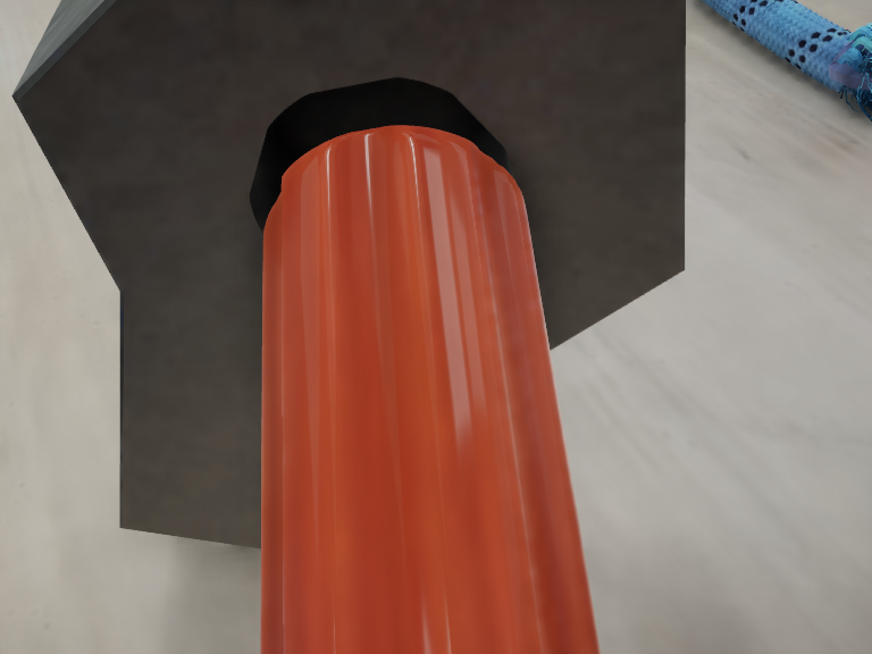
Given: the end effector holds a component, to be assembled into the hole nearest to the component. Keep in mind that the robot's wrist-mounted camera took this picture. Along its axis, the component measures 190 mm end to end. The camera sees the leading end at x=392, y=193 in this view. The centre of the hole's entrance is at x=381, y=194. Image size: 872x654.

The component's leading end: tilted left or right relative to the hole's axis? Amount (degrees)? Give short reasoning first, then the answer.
Leading end at x=392, y=193
30 mm back along its center line: x=411, y=431
If it were straight, that would be at x=400, y=384
The difference has a component of 10.4 px right
At about 10.46 px/mm, that's 10.4 / 10.46 = 1.0 mm
Its rear end leans asin(1.0 / 30) = 2° that way, so its leading end points left
So: Left, 2°
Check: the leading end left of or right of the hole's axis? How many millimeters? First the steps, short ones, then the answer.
Leading end at x=392, y=193, hole at x=381, y=194
Gap along the axis ≈ 10.2 mm
Pushed straight in, it lands at x=390, y=145
Its miss has a component of 10.2 px right
Scale that way ≈ 7.98 px/mm
Offset = 10.2 / 7.98 = 1.3 mm
So: Right, 1.3 mm
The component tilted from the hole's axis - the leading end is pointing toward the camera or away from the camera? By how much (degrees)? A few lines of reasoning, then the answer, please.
If it were straight, the component would be seen about 36° from end-on
It's seen about 51° from end-on
Its rear end leans 51 - 36 = 15° away from the camera, so its leading end points toward the camera
So: Toward, 15°
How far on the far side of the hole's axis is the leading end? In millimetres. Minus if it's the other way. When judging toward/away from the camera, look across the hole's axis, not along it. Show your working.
Leading end at x=392, y=193, hole at x=381, y=194
Gap along the axis ≈ 10.2 mm
Pushed straight in, it lands at x=390, y=145
Its miss has a component of 49.2 px toward the camera
Scale that way ≈ 6.68 px/mm
Offset = 49.2 / 6.68 = 7.4 mm
So: -7.4
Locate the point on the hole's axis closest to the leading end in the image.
x=383, y=244
